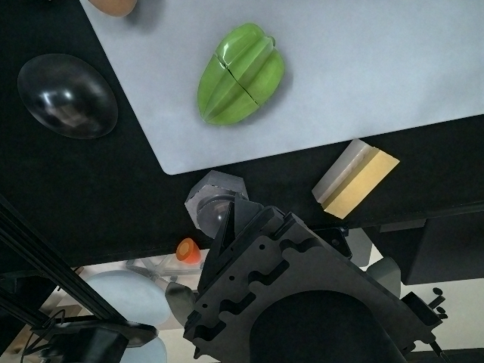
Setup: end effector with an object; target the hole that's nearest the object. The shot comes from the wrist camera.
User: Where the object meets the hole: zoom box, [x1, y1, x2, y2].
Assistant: [180, 150, 300, 270]
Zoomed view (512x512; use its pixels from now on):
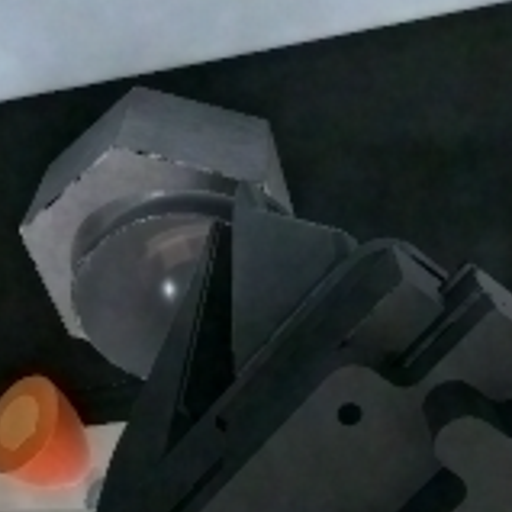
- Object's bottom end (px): [202, 231]
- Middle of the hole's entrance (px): [161, 265]
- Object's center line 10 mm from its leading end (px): [198, 258]
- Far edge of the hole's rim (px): [150, 331]
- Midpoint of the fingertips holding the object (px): [253, 208]
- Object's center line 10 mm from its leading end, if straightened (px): [198, 258]
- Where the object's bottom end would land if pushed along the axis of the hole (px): [204, 212]

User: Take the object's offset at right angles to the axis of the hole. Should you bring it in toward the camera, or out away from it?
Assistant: Out away from it

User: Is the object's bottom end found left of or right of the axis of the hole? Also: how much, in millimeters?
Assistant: Right, 8.6 mm
